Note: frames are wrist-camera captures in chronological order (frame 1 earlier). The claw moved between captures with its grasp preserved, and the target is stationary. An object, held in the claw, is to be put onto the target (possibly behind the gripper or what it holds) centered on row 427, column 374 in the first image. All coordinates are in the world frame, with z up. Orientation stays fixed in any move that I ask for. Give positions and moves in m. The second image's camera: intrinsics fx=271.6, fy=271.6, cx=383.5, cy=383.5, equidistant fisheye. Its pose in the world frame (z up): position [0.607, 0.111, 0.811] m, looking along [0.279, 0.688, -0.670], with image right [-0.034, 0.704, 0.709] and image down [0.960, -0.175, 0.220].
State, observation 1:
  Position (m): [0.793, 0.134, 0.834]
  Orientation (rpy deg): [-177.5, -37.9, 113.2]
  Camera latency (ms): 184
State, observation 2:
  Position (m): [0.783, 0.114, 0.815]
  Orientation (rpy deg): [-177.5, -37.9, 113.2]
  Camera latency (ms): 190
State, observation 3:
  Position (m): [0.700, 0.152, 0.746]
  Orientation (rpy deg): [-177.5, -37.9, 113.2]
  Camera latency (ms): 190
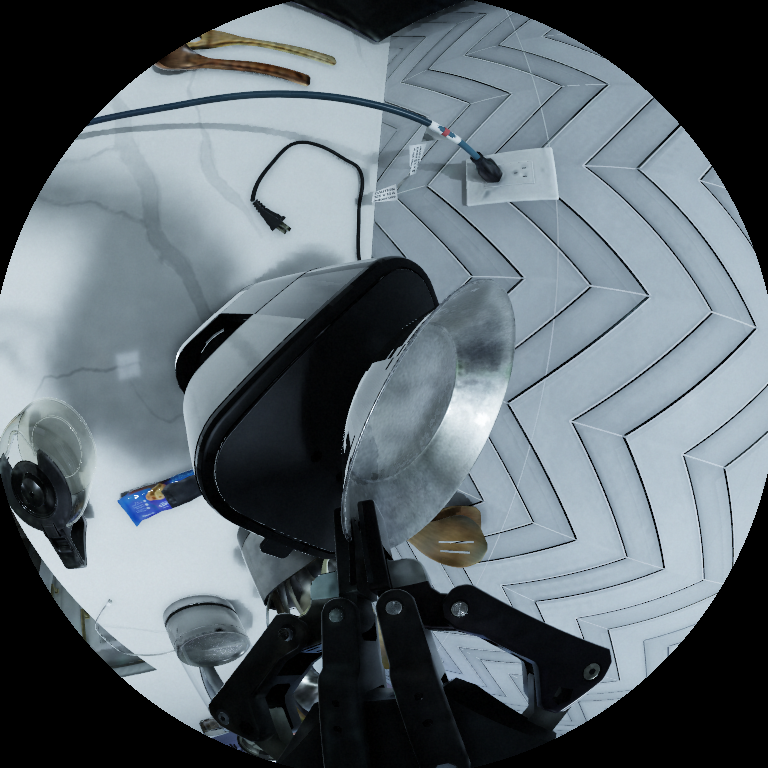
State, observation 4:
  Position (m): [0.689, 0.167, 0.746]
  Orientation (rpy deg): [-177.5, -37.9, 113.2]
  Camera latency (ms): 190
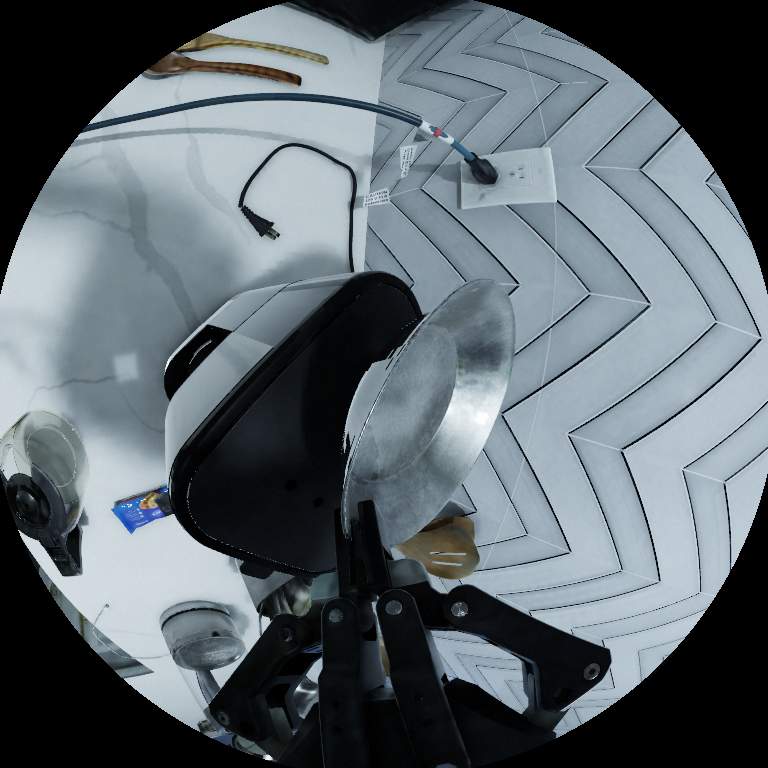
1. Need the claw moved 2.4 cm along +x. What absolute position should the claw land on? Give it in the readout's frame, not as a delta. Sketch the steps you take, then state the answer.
Now at [0.689, 0.167, 0.746]
Move by [0.024, 0.000, 0.000]
x: 0.689 + 0.024 = 0.713
y: 0.167 + 0.000 = 0.167
z: 0.746 + 0.000 = 0.746
So: [0.713, 0.167, 0.746]
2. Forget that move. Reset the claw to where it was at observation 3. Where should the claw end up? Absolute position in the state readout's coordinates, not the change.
[0.700, 0.152, 0.746]
